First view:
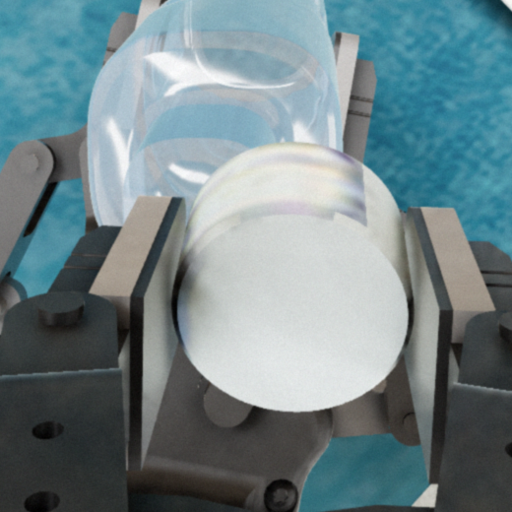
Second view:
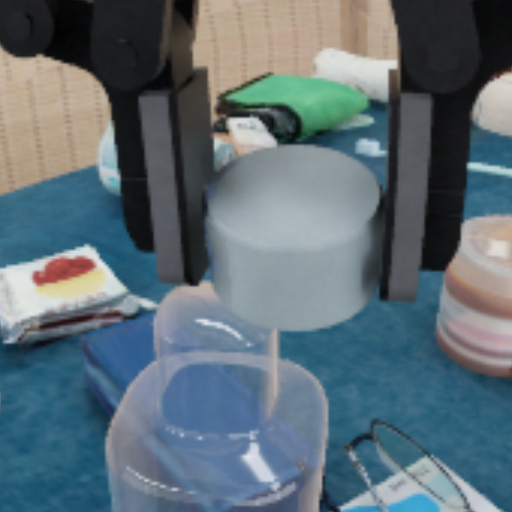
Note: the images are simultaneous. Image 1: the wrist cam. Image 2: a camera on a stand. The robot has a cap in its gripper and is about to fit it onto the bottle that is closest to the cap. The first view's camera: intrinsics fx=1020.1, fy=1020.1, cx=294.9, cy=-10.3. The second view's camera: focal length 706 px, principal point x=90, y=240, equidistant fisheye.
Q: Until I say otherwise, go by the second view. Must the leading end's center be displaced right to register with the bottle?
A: No
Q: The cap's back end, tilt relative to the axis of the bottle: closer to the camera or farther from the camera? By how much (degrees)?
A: Closer, 11°
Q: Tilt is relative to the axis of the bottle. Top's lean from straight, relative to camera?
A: 11° toward the camera.
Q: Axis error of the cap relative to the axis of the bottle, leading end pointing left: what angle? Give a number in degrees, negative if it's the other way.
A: -2
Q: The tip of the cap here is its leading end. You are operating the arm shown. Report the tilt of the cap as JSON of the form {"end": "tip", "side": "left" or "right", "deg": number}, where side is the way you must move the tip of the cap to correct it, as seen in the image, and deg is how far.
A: {"end": "tip", "side": "left", "deg": 2}
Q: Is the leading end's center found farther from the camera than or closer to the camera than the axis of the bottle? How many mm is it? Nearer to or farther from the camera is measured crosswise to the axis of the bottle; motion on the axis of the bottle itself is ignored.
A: Closer, 2 mm
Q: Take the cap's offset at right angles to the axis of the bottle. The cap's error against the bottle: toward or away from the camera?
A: Toward
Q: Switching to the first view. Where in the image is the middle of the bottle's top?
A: x=198, y=214
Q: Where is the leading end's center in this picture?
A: x=295, y=241
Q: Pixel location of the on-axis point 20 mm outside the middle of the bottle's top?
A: x=183, y=266
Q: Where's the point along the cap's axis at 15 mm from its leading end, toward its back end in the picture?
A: x=293, y=303
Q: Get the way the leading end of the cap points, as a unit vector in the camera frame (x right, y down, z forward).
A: [0.02, -0.35, 0.94]
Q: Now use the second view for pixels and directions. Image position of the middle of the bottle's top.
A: x=216, y=312
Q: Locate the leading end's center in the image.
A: x=295, y=268
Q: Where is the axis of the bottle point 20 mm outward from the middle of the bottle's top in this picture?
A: x=212, y=224
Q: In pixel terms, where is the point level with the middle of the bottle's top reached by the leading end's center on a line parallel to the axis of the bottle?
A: x=294, y=316
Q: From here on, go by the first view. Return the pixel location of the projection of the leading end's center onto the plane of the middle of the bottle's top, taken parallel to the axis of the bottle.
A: x=296, y=214
